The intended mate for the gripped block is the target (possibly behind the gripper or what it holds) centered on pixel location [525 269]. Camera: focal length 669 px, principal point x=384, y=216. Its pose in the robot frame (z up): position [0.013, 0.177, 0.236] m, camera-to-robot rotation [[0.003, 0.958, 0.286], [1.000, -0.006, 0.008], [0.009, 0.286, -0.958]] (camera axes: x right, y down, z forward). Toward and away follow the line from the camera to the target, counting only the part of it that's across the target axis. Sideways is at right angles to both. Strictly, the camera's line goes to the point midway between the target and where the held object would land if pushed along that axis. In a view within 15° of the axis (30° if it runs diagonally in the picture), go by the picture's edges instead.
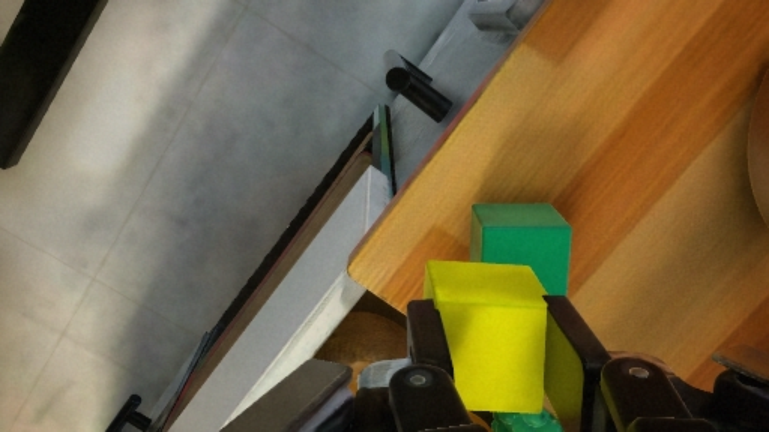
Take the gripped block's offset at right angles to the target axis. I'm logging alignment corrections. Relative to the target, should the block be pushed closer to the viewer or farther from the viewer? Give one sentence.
It should be pushed farther from the viewer.
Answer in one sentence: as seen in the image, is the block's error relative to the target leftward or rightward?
Its error is leftward.
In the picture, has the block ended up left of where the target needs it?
Yes
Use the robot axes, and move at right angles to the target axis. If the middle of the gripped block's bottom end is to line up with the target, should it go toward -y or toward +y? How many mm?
+y, 21.8 mm
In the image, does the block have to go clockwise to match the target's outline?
No.
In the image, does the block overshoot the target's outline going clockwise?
Yes.
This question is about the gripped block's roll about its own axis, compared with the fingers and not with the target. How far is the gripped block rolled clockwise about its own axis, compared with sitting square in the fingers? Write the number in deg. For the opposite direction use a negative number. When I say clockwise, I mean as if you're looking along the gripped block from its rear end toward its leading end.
5
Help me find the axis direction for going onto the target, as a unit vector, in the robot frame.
[0.00, 0.00, -1.00]
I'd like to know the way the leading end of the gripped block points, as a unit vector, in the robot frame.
[0.01, -0.02, -1.00]
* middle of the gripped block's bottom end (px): x=472, y=310
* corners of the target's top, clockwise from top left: x=483, y=227, x=572, y=227, x=566, y=308, x=480, y=309
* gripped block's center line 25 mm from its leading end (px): x=488, y=351
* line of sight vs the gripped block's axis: 26°
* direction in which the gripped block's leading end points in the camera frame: [-0.02, -0.28, 0.96]
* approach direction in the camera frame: [-0.01, -0.29, 0.96]
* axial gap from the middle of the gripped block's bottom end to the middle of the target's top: 32.1 mm
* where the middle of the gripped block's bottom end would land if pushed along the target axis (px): x=459, y=269
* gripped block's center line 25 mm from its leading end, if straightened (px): x=486, y=352
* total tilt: 1°
